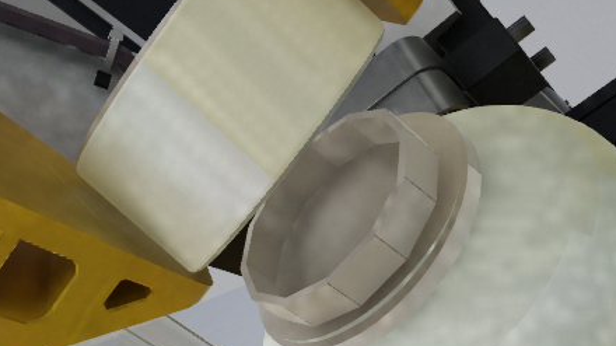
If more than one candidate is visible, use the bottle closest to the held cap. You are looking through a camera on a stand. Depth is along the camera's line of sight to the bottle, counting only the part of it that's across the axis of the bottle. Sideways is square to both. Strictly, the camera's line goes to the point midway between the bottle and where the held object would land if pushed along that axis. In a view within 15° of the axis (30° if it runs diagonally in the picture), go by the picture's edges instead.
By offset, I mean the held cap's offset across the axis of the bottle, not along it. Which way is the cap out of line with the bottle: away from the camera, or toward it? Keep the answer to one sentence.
It is out of line toward the camera.
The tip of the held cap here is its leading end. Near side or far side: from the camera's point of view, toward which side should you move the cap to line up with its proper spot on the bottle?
Far side
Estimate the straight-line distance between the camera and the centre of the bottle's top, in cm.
13.0 cm
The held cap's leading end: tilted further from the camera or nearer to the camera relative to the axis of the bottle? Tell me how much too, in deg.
Nearer, 21°
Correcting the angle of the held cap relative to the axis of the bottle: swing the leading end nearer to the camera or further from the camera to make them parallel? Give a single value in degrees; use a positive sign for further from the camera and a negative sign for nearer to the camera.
21
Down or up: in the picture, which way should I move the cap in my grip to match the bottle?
down
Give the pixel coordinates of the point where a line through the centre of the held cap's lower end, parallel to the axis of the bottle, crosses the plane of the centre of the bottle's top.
(345, 199)
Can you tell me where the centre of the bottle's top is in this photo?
(316, 206)
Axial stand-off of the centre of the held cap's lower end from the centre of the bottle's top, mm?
12.0 mm
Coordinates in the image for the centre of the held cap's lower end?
(288, 156)
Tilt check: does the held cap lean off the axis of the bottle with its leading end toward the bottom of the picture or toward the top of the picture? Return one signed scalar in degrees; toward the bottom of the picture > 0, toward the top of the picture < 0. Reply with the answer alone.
2
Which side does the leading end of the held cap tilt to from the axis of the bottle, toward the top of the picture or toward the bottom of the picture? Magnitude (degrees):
Down, 2°
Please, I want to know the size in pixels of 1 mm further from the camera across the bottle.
3.1
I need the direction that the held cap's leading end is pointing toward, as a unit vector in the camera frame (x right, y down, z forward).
[0.79, 0.61, 0.05]
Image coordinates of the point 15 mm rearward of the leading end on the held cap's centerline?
(206, 91)
